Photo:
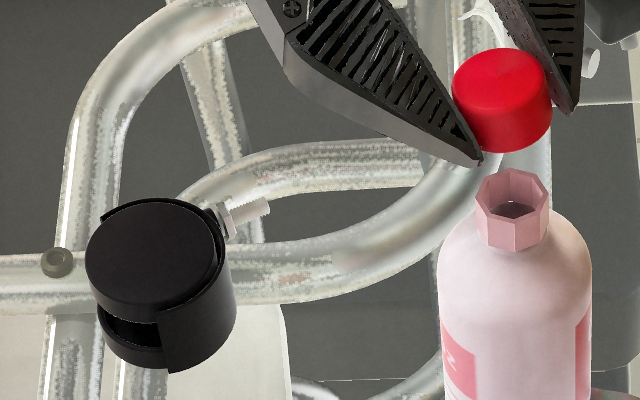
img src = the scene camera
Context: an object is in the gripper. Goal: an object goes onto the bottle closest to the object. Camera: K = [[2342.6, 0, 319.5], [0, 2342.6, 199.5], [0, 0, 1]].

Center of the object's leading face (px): [506, 121]
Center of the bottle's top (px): [512, 195]
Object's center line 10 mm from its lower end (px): [500, 93]
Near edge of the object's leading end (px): [507, 156]
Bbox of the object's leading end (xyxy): [458, 87, 553, 156]
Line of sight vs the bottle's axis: 40°
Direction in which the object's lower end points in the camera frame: [0.20, 0.67, 0.72]
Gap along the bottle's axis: 26.0 mm
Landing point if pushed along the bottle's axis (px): [508, 188]
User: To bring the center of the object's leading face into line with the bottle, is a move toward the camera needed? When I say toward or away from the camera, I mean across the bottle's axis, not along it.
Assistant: Yes
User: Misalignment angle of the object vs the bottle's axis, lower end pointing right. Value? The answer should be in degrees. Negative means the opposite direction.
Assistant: +7
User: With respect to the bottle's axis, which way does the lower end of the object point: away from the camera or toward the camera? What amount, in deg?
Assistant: 3° toward
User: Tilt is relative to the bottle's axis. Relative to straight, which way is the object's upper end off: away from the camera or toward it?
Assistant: Its upper end is off away from the camera.
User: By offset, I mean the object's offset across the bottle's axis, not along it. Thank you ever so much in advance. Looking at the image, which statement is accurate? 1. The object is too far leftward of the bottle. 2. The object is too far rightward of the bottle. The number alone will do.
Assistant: 1
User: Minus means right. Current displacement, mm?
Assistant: 0.9 mm
